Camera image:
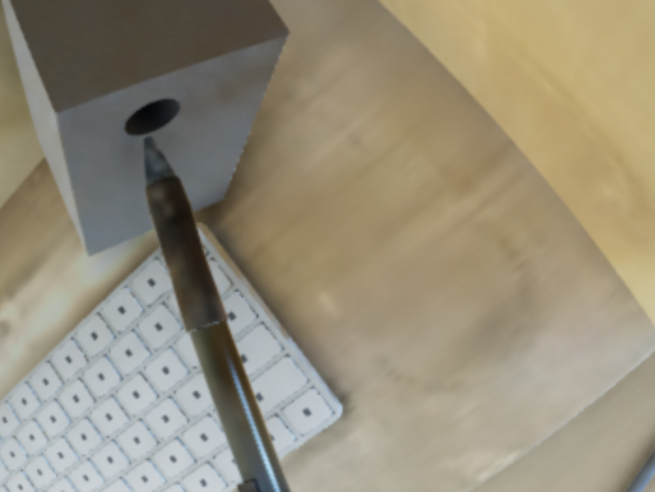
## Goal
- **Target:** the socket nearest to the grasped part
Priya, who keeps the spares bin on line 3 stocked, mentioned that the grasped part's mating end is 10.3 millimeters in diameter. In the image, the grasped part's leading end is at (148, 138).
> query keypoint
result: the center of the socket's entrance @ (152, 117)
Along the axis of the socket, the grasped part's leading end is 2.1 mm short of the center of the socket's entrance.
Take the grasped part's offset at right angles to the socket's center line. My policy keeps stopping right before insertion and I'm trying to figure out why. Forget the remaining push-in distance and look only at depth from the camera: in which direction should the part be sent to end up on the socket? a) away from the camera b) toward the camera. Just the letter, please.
b
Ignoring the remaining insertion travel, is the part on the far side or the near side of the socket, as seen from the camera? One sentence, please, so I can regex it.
It is on the far side.
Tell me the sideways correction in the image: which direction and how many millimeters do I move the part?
Right, 3 mm
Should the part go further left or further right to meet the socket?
right
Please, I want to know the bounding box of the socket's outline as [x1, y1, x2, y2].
[124, 98, 180, 135]
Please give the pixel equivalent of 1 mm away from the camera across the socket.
1.8
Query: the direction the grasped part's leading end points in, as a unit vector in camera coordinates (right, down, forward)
[-0.33, -0.93, 0.19]
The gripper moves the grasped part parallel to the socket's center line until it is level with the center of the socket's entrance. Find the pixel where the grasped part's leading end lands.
(144, 131)
